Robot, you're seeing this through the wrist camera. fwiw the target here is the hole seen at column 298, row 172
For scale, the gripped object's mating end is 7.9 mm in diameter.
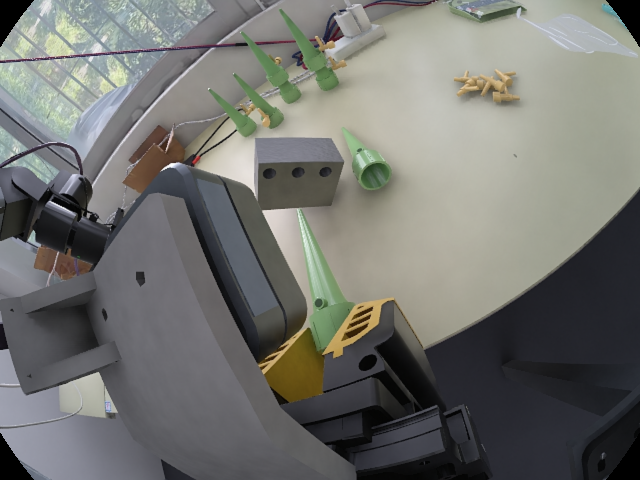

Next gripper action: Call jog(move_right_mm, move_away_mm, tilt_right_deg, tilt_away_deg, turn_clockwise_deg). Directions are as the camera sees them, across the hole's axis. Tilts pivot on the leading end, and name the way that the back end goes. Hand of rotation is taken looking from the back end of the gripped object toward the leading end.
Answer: jog(7.7, -13.2, -1, -1, 0)
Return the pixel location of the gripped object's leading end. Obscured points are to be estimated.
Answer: (298, 209)
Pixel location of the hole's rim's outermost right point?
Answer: (304, 170)
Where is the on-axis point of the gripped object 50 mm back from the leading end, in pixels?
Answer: (316, 265)
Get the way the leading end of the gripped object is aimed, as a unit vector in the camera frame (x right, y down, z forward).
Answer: [-0.28, -0.79, 0.55]
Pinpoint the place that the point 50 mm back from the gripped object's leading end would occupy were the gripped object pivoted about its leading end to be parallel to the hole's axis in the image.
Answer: (314, 265)
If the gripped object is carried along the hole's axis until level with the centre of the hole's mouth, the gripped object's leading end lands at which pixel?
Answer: (292, 187)
